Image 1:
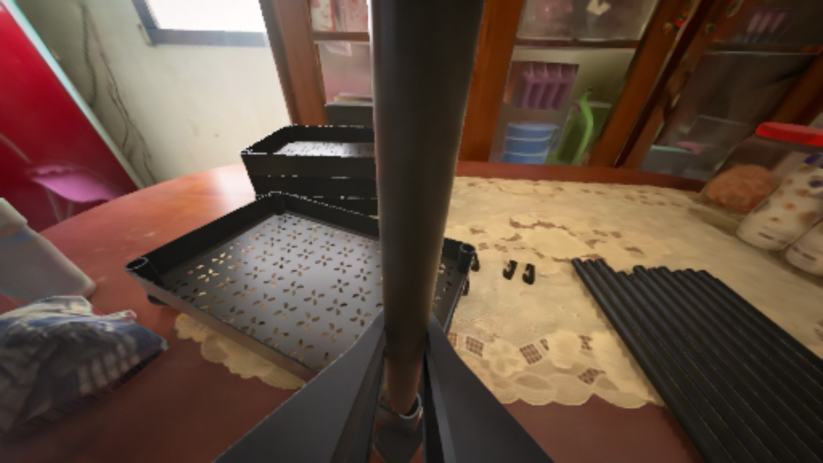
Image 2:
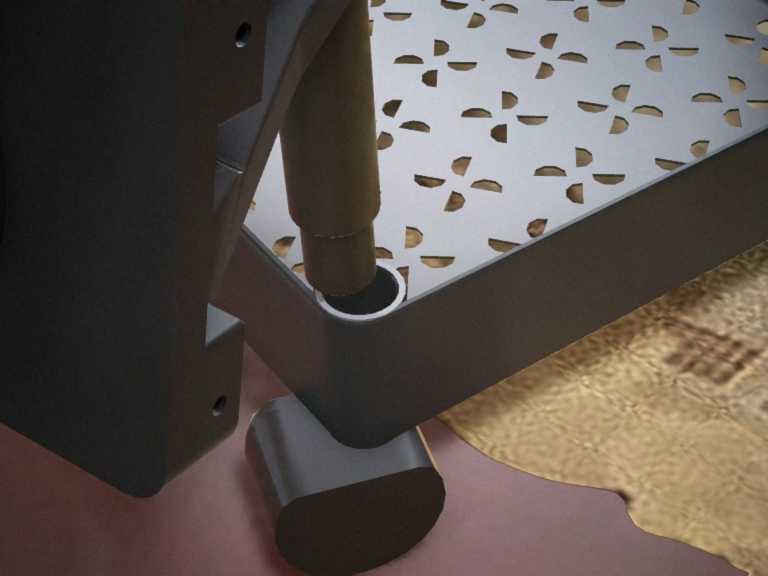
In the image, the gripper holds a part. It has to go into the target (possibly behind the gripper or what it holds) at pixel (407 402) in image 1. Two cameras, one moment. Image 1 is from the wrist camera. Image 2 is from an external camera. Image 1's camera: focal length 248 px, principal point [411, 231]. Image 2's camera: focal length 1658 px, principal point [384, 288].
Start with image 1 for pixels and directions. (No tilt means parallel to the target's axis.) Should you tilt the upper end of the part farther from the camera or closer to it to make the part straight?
farther

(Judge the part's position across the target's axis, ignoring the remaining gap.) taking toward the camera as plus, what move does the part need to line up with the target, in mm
-1 mm

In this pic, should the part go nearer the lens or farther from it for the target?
Farther

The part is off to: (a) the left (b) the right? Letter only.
a

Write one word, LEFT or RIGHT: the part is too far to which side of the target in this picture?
LEFT
